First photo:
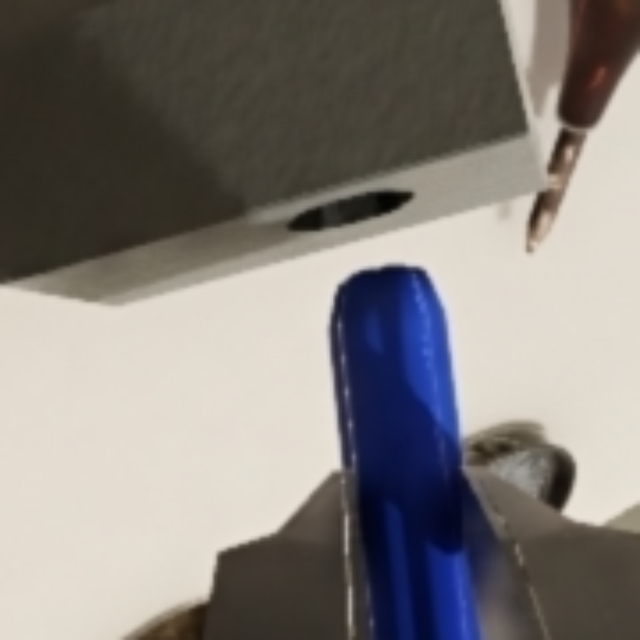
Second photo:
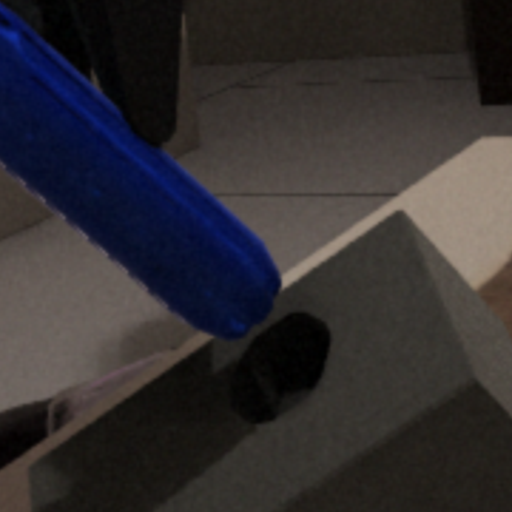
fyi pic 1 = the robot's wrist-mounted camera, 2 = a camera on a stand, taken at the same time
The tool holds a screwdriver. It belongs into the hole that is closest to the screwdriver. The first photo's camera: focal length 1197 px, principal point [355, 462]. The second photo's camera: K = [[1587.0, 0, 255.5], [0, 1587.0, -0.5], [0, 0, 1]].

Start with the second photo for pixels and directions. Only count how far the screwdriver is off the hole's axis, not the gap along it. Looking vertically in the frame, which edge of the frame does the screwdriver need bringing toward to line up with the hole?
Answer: The bottom edge
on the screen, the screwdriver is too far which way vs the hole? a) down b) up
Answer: b
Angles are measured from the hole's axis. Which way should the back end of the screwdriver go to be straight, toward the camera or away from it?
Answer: Toward the camera, by 8.7°.
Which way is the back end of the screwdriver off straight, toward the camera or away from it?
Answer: Away from the camera, by 8.7°.
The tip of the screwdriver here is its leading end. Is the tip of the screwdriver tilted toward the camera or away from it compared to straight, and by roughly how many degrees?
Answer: Toward the camera, 8.7°
